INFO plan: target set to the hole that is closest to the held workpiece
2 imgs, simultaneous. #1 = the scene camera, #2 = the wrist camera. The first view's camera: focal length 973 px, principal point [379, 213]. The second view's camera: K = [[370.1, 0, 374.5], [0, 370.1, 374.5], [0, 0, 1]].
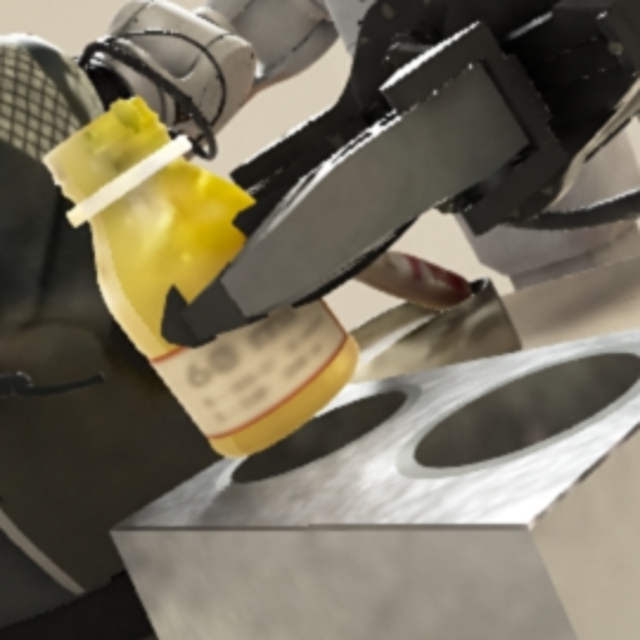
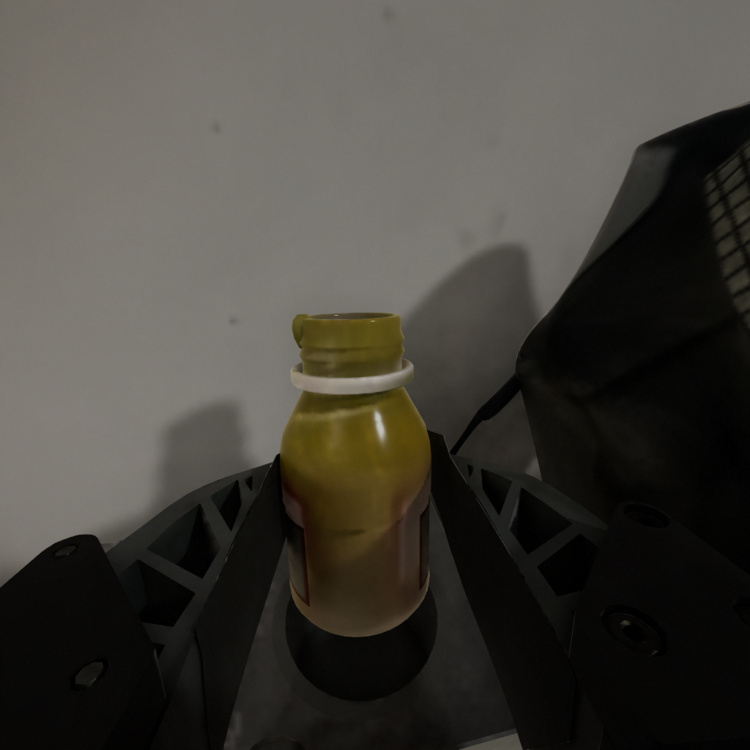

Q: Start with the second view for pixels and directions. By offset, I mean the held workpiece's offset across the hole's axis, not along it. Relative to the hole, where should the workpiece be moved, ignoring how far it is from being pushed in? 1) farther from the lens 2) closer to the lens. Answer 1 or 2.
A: 2
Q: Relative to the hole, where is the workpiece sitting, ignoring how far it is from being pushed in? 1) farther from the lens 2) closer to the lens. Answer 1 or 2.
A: 1
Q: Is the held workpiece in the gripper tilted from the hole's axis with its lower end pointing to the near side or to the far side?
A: near side
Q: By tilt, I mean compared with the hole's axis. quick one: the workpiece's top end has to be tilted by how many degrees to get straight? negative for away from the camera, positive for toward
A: +13°
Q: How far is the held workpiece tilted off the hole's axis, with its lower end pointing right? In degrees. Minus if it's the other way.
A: +1
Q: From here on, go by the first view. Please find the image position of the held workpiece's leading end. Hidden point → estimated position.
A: [294, 405]
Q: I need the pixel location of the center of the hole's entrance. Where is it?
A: [319, 434]
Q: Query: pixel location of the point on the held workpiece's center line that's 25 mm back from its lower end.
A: [233, 322]
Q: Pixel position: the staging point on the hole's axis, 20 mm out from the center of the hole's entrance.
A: [285, 359]
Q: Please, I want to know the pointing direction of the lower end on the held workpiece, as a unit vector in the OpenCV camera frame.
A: [0.56, 0.81, 0.16]
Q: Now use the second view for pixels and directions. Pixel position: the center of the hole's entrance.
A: [361, 609]
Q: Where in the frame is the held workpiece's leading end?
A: [360, 580]
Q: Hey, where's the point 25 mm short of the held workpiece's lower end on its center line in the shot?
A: [357, 508]
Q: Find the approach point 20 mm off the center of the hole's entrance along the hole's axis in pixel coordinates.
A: [361, 565]
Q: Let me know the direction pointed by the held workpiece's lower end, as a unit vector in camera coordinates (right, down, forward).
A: [0.02, 0.97, 0.23]
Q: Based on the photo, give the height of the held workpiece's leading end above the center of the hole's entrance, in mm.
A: 9
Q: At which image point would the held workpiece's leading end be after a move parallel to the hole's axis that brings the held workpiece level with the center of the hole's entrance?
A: [360, 599]
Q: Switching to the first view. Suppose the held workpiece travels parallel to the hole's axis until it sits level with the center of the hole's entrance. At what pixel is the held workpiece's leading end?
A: [310, 440]
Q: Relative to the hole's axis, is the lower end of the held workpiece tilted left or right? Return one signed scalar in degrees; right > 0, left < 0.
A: +11
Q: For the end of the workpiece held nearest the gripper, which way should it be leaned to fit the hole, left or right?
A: right
